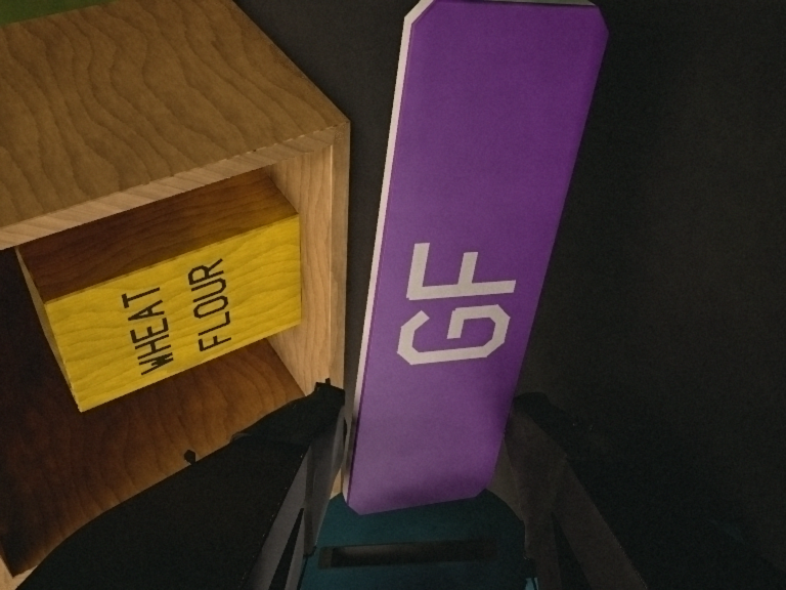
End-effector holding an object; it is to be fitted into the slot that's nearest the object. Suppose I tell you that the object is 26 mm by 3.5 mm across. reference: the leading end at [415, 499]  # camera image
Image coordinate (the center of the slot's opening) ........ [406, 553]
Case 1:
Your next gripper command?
Tilt the object's tail end 13.4° left and 4.1° away from the camera, pivoting on its leading end. Twist it 20.3° clockwise, as seen from its tail end. Move the object 2.9 mm left and 0.9 mm toward the camera. Then push it straight in.
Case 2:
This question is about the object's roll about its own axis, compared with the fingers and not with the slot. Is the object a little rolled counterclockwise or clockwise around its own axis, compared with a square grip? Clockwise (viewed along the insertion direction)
counterclockwise
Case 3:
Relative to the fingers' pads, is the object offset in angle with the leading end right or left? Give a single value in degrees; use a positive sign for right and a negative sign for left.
-1.7
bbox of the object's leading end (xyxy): [347, 482, 482, 517]
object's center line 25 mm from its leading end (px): [438, 386]
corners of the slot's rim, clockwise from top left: [332, 547], [482, 539], [484, 559], [330, 567]
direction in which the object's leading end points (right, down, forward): [-0.13, 0.83, 0.54]
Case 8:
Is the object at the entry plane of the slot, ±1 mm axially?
no
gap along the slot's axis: 11.6 mm
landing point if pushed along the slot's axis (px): [422, 547]
